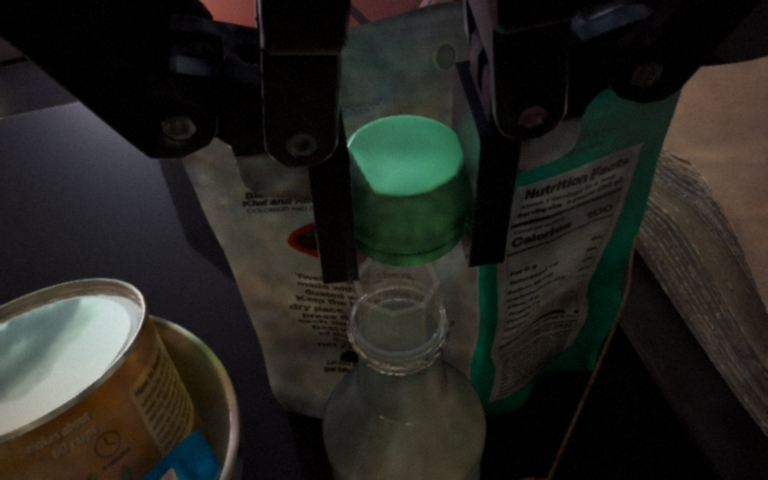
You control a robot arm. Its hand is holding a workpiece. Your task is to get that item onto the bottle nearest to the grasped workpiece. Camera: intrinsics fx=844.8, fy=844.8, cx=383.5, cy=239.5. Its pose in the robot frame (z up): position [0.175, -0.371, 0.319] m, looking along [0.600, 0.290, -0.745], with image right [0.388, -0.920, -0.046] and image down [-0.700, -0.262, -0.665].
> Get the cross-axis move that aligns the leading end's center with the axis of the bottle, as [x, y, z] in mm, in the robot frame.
[5.2, 5.4, 0.0]
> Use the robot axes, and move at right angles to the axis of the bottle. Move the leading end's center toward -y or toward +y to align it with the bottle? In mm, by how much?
5.4 mm +y
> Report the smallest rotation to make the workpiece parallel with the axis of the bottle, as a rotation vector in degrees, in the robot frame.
[0, -1, 0]
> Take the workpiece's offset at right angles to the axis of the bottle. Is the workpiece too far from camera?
No
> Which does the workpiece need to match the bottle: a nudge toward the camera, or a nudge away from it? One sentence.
It needs a nudge away from the camera.
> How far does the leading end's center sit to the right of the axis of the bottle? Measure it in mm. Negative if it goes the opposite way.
2.8
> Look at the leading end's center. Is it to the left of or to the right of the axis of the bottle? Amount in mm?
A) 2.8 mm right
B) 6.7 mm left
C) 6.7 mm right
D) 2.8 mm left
A
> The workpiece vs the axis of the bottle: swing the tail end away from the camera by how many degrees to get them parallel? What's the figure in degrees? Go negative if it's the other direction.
-1
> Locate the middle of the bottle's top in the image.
(396, 281)
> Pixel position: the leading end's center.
(405, 222)
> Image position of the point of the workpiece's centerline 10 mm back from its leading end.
(404, 187)
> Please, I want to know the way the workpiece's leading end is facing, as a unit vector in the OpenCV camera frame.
[0.04, 0.68, 0.73]
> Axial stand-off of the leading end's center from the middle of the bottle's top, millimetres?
28.0 mm
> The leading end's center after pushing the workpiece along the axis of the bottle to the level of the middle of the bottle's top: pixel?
(408, 303)
